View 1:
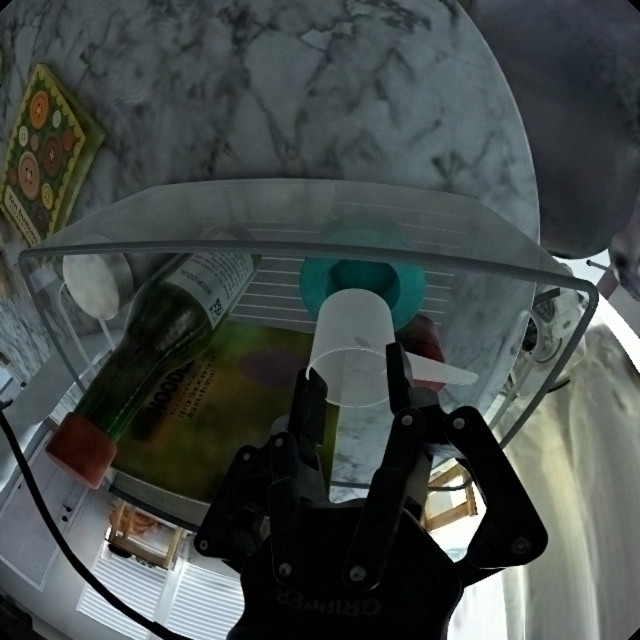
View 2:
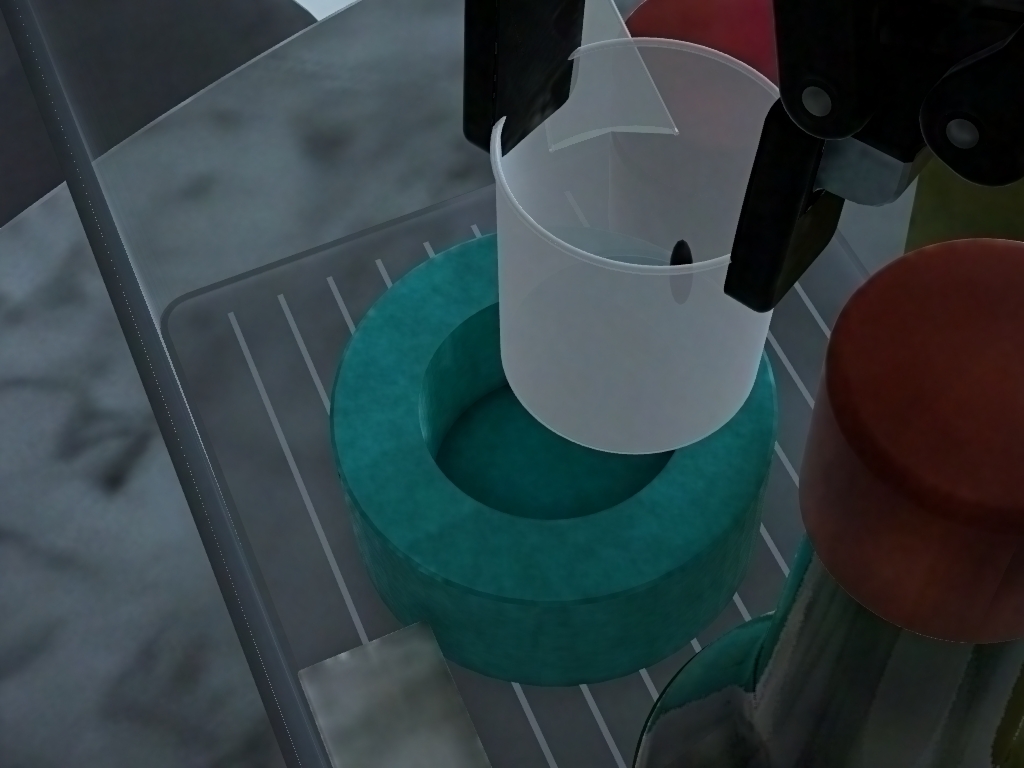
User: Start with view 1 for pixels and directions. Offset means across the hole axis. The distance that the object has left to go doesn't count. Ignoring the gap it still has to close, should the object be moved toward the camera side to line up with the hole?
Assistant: Yes
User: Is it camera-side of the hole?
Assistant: No.
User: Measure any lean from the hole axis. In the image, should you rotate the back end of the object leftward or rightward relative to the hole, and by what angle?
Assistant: Leftward, 2°
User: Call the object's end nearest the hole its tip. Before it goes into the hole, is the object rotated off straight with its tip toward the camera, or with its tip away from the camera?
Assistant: It's rotated with its tip toward the camera.
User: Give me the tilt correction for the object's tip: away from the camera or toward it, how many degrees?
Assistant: Away from the camera, 4°
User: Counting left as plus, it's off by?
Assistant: 3 mm
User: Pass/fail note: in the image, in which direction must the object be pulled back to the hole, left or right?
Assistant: Right
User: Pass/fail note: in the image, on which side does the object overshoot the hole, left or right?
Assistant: Left
